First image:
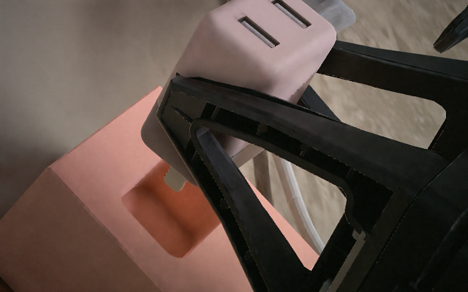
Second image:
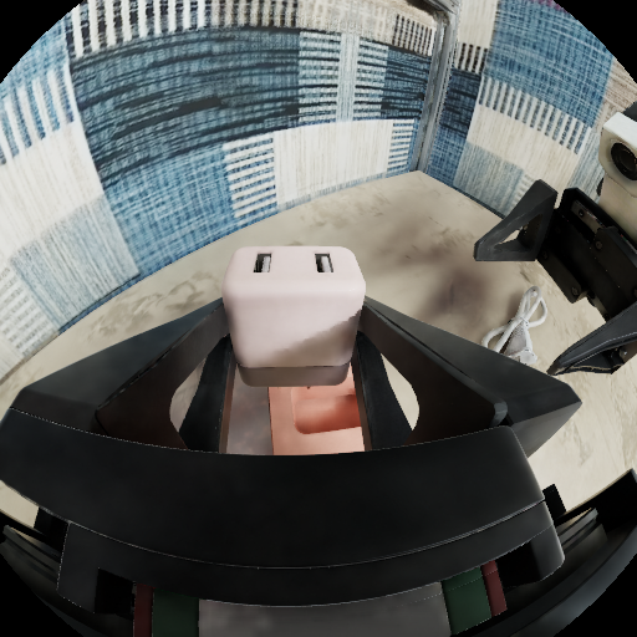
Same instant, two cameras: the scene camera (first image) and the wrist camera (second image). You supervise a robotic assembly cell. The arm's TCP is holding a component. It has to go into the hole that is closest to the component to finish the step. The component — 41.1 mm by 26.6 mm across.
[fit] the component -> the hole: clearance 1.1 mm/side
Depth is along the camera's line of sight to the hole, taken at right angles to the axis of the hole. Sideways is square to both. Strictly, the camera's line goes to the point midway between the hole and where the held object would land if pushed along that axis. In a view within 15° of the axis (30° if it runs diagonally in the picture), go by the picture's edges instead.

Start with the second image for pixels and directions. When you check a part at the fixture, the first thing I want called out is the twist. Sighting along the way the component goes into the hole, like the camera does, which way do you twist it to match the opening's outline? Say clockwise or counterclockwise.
counterclockwise
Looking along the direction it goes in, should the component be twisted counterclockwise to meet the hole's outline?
Yes.
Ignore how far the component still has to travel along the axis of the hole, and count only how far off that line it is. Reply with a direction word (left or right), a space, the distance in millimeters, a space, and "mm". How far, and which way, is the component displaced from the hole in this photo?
left 20.1 mm
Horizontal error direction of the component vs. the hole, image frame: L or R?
L
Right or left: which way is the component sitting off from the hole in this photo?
left
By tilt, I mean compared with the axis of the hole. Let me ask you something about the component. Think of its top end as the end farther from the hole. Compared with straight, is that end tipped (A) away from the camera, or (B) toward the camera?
A
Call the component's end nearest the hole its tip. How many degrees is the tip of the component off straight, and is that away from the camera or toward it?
12°, toward the camera
